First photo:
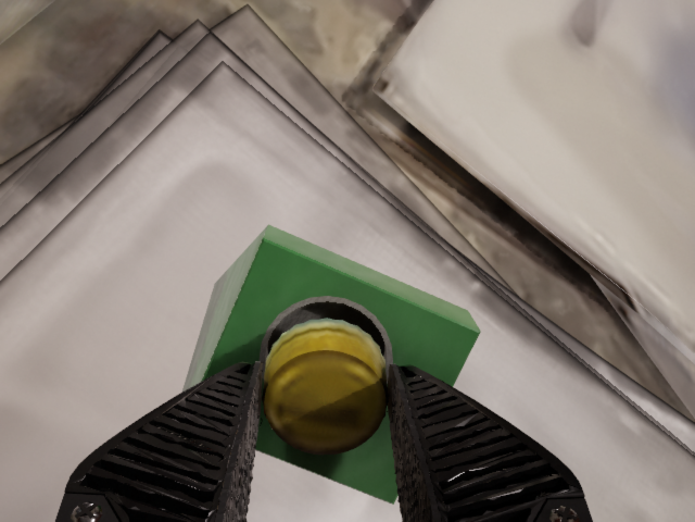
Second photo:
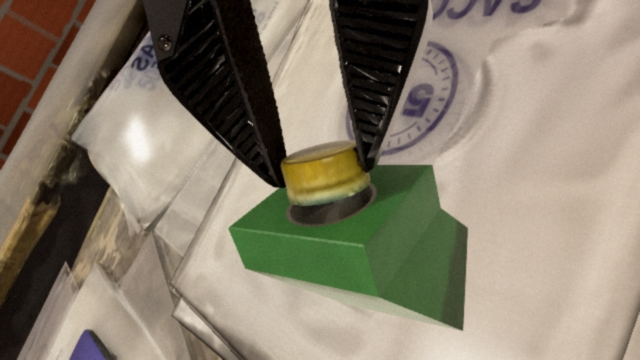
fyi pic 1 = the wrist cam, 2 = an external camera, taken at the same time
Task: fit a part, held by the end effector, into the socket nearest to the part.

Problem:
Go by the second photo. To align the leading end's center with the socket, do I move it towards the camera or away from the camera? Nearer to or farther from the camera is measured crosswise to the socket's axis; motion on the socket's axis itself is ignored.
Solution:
Towards
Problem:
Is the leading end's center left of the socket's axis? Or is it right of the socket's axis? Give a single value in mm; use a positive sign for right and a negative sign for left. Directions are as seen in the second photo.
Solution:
+0.7
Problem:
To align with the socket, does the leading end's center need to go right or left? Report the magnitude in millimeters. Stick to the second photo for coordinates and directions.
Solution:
Left, 0.7 mm
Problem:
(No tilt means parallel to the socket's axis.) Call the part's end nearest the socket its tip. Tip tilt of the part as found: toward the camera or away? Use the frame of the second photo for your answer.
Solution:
As found, the tip is tilted 8° toward the camera.
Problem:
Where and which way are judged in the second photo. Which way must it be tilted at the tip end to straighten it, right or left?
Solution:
right
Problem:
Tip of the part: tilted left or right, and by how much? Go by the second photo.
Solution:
Left by 3°
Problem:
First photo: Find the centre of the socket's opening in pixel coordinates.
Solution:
(326, 360)
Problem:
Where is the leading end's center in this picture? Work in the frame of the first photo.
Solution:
(325, 372)
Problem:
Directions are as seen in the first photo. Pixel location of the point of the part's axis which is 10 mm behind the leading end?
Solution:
(325, 395)
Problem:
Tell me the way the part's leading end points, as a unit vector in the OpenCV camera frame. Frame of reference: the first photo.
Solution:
[-0.02, -0.37, 0.93]
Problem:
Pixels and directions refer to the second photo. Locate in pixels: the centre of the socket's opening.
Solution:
(330, 201)
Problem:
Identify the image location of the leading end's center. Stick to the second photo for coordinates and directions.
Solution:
(329, 189)
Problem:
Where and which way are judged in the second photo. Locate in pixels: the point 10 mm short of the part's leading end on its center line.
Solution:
(322, 161)
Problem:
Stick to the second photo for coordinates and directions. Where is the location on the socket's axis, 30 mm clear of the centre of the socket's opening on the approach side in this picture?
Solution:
(305, 117)
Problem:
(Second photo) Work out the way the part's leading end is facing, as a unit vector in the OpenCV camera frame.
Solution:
[0.24, 0.94, 0.24]
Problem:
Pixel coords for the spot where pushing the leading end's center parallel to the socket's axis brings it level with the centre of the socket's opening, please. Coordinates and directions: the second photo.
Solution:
(332, 198)
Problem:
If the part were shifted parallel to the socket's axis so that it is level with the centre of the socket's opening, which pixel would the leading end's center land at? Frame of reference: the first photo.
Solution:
(325, 367)
